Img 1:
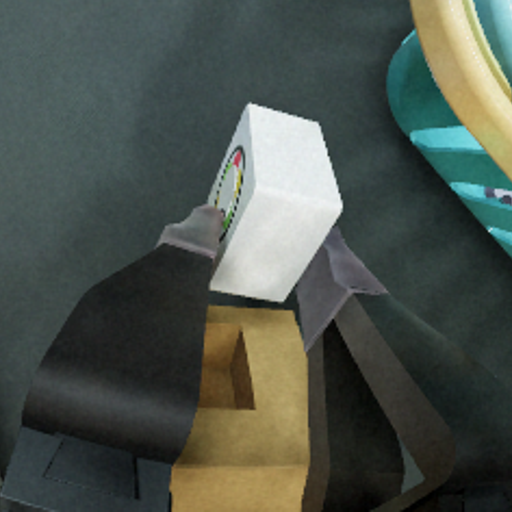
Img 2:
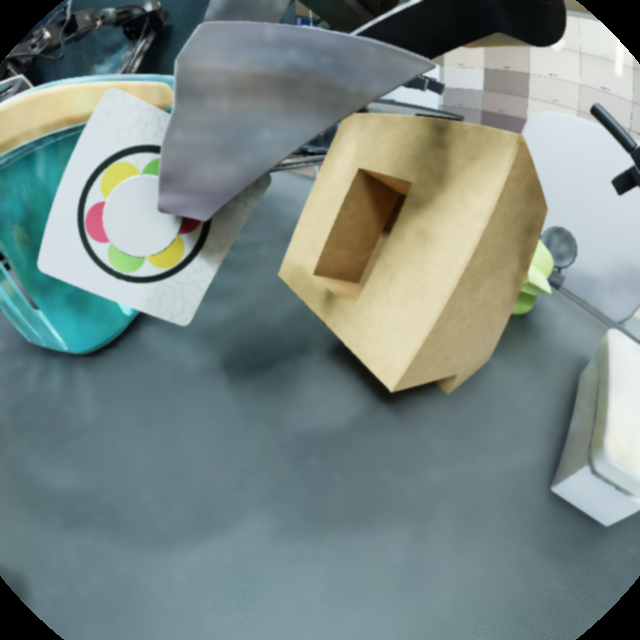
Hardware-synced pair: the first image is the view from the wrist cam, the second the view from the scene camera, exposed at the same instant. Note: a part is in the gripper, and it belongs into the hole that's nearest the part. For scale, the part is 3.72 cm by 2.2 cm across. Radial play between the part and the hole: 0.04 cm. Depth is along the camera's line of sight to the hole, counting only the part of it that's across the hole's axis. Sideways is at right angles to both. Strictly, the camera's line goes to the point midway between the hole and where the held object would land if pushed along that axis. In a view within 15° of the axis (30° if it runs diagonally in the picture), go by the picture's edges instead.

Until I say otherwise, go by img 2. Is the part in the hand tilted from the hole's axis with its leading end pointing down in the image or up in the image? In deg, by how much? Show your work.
Leading end at (219, 241)
30 mm back along its center line: (106, 187)
If it were straight, that would be at (93, 223)
The difference has a component of 36.9 px up in the image
At about 4.77 px/mm, that's 36.9 / 4.77 = 7.7 mm
Its tail end leans asin(7.7 / 30) = 15° that way, so its leading end points down in the image
Answer: 15° down
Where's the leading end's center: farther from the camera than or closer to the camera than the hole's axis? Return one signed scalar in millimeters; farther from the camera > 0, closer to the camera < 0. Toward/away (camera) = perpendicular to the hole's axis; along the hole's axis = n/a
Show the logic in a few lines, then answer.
Img 2: leading end at (219, 241), hole at (356, 233)
Img 1: leading end at (241, 248), hole at (212, 362)
Let g be the gap along the axis, d the offset away from img 2's camera, and s the offset downward in img 2
s ≈ 11.0 mm
In img 2 it looks 29.3 mm out along the axis: 0.72 g + 0.69 d - 0.06 s = 29.3
In img 1 it looks 1.0 mm across the axis (right is positive): 0.92 d - 0.4 s = 1.0
Solving: g = 36.0 mm, d = 5.9 mm
Answer: +5.9
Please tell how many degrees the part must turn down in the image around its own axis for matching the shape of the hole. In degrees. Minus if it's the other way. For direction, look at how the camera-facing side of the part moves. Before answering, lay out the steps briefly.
Across its leading end, its midline runs from (186, 304) to (262, 173)
Matched to the hole, that would run from (186, 305) to (262, 173)
So it's rolled about 1° down in the image
Answer: -1
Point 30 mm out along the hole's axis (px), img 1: (229, 288)
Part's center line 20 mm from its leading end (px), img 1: (266, 199)
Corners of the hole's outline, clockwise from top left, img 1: (175, 319), (241, 324), (256, 409), (176, 406)
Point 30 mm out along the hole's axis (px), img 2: (263, 202)
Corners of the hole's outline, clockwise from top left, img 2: (358, 167), (413, 182), (353, 310), (311, 274)
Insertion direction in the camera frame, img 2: [0.76, 0.05, 0.64]
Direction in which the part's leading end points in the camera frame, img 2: [0.71, 0.32, 0.63]
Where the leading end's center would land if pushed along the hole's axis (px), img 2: (333, 264)
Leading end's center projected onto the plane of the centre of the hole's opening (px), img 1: (221, 337)
